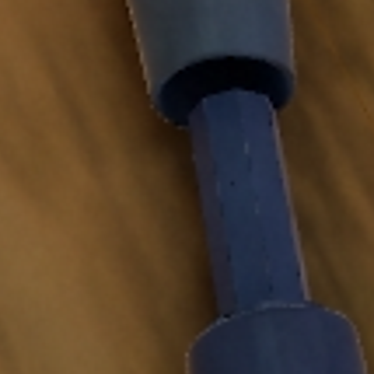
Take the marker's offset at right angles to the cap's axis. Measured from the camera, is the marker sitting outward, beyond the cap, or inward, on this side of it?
Outward
